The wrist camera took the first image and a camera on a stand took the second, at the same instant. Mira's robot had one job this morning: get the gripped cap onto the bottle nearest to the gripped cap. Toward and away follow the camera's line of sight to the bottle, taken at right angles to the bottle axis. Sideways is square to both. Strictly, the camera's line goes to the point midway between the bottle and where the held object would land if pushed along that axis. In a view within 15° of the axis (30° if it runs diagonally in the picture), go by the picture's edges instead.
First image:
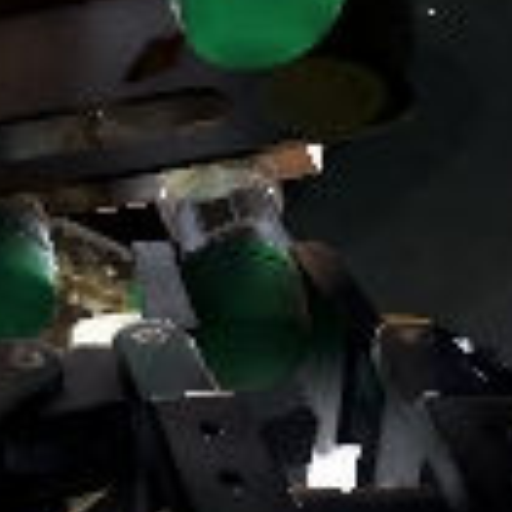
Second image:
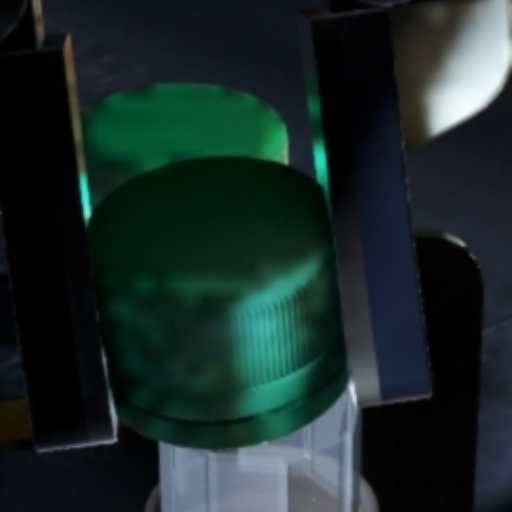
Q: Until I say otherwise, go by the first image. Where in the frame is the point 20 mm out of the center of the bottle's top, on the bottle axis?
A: (266,333)
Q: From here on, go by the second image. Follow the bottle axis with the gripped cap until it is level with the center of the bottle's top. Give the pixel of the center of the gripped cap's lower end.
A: (229,414)
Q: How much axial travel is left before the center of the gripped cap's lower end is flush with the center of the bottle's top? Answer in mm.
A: 5.6 mm
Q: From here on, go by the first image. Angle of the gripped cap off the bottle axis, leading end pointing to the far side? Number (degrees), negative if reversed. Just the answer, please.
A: -4
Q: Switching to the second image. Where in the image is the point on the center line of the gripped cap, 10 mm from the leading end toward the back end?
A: (219,288)
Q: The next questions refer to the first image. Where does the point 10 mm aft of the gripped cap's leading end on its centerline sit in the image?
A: (237,323)
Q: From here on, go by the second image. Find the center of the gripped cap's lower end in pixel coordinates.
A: (229,366)
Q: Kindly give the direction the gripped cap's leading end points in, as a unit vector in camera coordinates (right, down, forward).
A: [0.00, 0.80, 0.61]
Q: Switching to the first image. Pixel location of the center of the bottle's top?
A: (239,256)
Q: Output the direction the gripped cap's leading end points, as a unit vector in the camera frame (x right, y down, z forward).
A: [0.02, -0.76, 0.65]
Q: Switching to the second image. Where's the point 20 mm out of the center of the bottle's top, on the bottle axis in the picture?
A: (258,236)
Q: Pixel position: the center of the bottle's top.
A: (259,408)
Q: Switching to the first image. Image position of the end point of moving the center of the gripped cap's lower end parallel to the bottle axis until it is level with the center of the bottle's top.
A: (223,260)
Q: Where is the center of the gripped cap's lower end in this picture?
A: (230,280)
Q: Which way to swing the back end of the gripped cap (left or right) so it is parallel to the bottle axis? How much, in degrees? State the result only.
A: Right, 7°
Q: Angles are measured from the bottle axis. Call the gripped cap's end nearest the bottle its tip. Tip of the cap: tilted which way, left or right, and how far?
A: 7° to the right
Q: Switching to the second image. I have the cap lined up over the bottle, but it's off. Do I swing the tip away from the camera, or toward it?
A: Toward the camera.
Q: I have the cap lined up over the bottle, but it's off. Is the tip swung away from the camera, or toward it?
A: Away from the camera.
